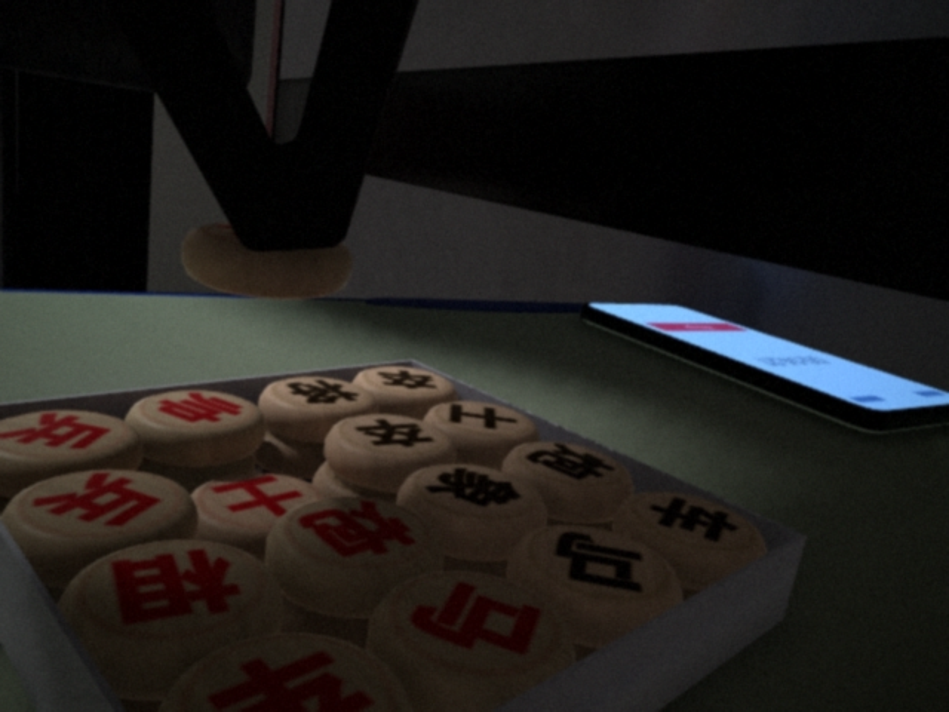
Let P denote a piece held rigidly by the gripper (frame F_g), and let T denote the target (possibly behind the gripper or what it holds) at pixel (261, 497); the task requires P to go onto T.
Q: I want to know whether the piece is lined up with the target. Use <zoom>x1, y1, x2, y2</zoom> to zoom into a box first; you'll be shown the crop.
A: <zoom>20, 200, 480, 660</zoom>
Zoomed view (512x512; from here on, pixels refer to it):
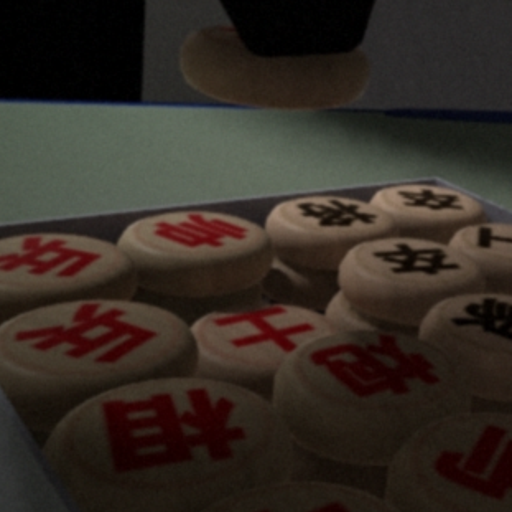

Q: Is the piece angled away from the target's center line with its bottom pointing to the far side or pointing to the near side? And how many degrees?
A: Far side, 1°

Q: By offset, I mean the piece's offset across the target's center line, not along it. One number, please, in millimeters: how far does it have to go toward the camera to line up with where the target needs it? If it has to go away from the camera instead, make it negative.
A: -2.3 mm

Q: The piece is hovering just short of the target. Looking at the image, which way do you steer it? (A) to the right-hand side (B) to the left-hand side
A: A

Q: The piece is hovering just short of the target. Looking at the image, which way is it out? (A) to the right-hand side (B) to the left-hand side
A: B
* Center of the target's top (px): [268, 331]
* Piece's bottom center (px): [275, 92]
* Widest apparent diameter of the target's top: 159 px
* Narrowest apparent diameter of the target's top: 70 px
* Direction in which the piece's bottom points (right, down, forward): [-0.14, 0.95, 0.27]
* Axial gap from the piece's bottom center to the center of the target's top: 0.0396 m
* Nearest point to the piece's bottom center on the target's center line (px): [287, 90]
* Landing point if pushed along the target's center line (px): [257, 337]
